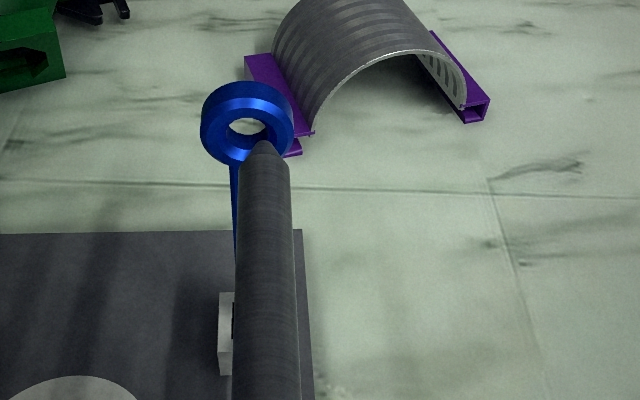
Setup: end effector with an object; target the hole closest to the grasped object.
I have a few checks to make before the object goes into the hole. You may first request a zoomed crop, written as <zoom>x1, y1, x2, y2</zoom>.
<zoom>150, 0, 510, 360</zoom>
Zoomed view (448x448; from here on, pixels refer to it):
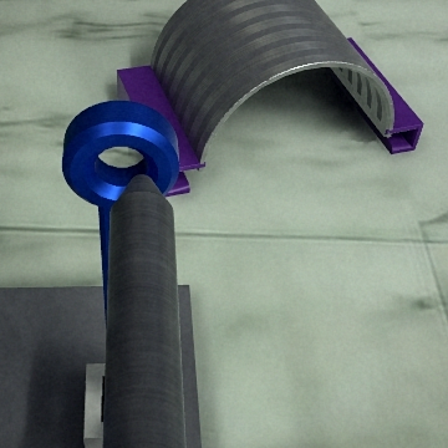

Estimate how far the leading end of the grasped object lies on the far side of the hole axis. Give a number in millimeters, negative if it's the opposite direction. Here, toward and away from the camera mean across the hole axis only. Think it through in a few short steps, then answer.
Leading end at (141,181), hole at (121,173)
Gap along the axis ≈ 24.5 mm
Pushed straight in, it lands at (140,105)
Its miss has a component of 68.1 px closer to the camera
Scale that way ≈ 3.43 px/mm
Offset = 68.1 / 3.43 = 19.9 mm
Answer: -19.9

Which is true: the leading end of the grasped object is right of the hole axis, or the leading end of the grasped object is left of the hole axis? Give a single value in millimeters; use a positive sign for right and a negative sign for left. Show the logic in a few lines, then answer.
Leading end at (141,181), hole at (121,173)
Gap along the axis ≈ 24.5 mm
Pushed straight in, it lands at (140,105)
Its miss has a component of 19.3 px right
Scale that way ≈ 4.4 px/mm
Offset = 19.3 / 4.4 = 4.4 mm
Answer: 4.4
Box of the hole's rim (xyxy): [86, 147, 155, 198]
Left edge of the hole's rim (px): (85,173)
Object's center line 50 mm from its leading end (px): (144,404)
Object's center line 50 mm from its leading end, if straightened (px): (146,405)
